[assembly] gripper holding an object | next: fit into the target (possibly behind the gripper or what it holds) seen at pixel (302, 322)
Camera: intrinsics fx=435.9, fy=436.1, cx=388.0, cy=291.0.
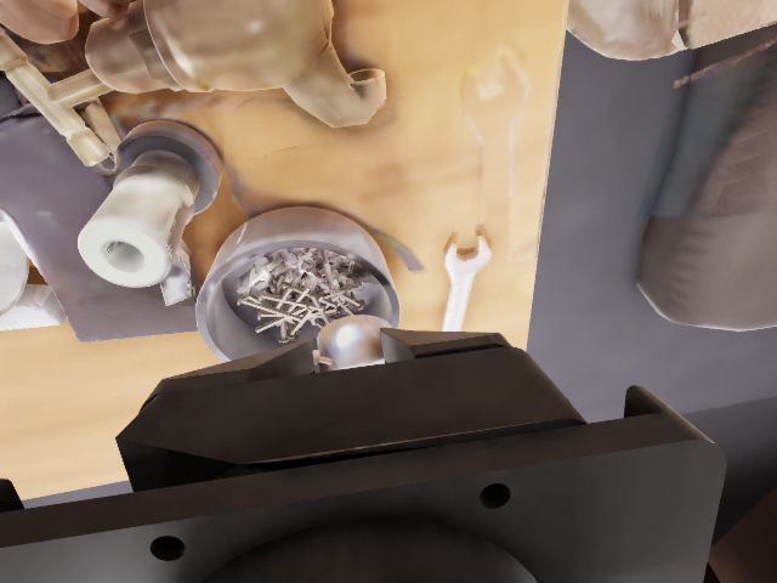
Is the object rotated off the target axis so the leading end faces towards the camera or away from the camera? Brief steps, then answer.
Leading end at x=354, y=336
10 mm back along its center line: x=357, y=359
If it were straight, that would be at x=356, y=356
The difference has a component of 3.7 px away from the camera
At about 1.8 px/mm, that's 3.7 / 1.8 = 2.1 mm
Its back end leans asin(2.1 / 10) = 12° that way, so its leading end points towards the camera
Answer: Towards
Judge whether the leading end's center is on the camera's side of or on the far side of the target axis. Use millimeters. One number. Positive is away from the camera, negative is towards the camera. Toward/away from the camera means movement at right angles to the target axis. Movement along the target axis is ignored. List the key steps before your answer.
Leading end at x=354, y=336, target at x=302, y=322
Gap along the axis ≈ 6.7 mm
Pushed straight in, it lands at x=353, y=323
Its miss has a component of 3.4 px away from the camera
Scale that way ≈ 1.83 px/mm
Offset = 3.4 / 1.83 = 1.9 mm
Answer: 1.9
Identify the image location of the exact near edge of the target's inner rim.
x=295, y=248
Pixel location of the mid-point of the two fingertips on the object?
x=350, y=350
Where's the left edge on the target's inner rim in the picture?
x=207, y=327
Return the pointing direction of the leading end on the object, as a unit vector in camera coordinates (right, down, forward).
[-0.13, -0.79, 0.59]
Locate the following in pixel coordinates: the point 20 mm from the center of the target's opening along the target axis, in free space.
x=301, y=363
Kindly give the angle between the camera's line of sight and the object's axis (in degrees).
59
